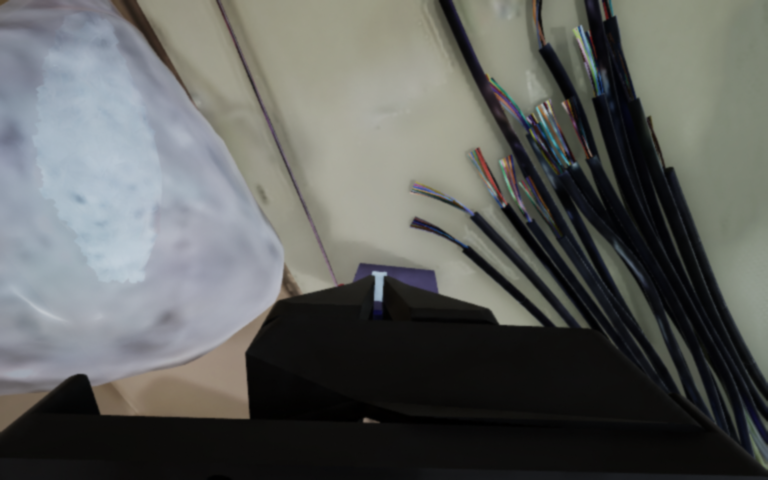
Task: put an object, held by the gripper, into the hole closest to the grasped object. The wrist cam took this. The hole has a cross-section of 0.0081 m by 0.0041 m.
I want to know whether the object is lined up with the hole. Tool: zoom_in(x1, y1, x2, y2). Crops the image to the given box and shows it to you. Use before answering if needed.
zoom_in(320, 240, 420, 340)
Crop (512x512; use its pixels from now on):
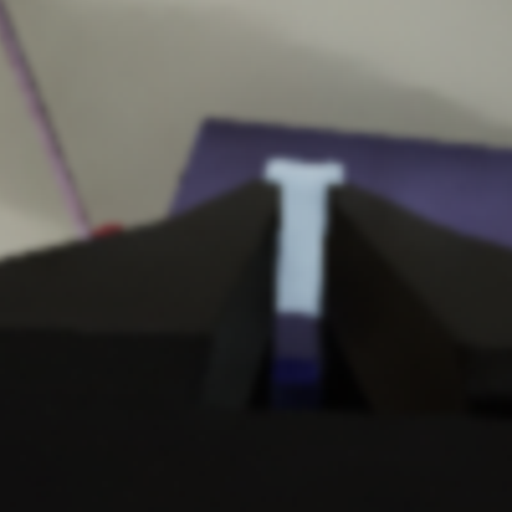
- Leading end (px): x=297, y=310
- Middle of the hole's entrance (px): x=272, y=368
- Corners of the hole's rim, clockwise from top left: x=231, y=351, x=319, y=360, x=315, y=385, x=224, y=375
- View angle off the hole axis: 58 degrees
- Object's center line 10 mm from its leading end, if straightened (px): x=305, y=209
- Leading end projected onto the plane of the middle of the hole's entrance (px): x=293, y=360
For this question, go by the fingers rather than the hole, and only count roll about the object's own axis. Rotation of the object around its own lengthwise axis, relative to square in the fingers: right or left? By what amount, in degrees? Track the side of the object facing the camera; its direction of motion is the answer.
Unclear from this view: somewhere between 24 degrees left and 4 degrees right. I'd look again from closer, or from another side.
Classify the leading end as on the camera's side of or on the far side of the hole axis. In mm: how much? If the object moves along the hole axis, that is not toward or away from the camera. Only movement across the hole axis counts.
Far side, 2 mm
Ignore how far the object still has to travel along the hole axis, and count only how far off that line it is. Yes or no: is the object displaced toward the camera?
No
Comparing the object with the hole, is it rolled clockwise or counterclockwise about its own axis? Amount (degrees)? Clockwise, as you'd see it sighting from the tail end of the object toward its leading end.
Unclear from this view: somewhere between 24 degrees clockwise and 5 degrees counterclockwise. A closer look or another angle would help.
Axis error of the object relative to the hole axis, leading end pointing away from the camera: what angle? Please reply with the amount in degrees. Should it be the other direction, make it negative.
0
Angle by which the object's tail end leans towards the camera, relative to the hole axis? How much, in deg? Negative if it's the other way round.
0
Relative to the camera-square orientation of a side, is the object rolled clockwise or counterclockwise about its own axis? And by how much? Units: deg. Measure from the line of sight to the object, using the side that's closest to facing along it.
Unclear from this view: somewhere between 19 degrees clockwise and 10 degrees counterclockwise. I'd look again from closer, or from another side.
